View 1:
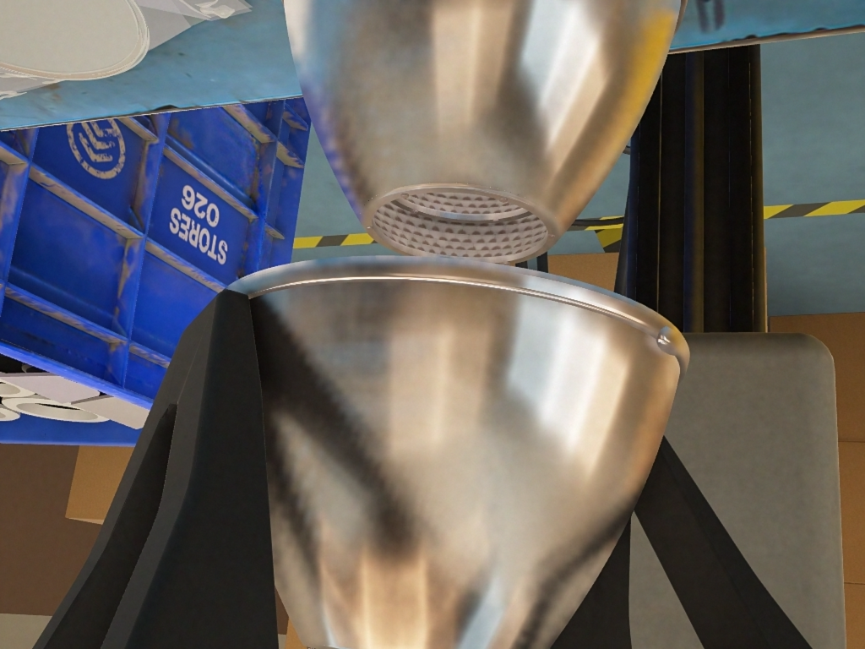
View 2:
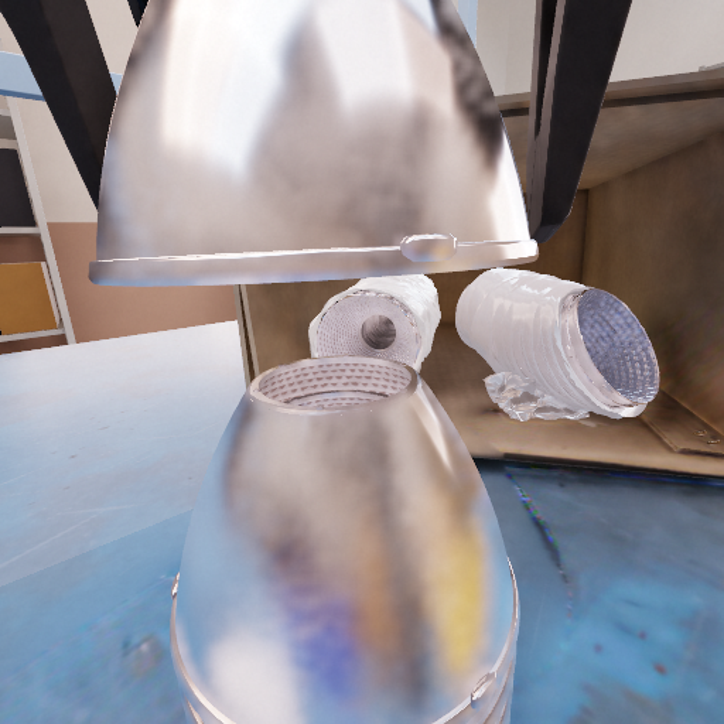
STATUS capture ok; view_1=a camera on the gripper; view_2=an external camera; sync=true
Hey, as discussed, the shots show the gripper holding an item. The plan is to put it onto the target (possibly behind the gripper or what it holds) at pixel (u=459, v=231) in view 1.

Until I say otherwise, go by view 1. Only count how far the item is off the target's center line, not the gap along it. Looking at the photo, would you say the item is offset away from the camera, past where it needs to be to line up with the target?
No
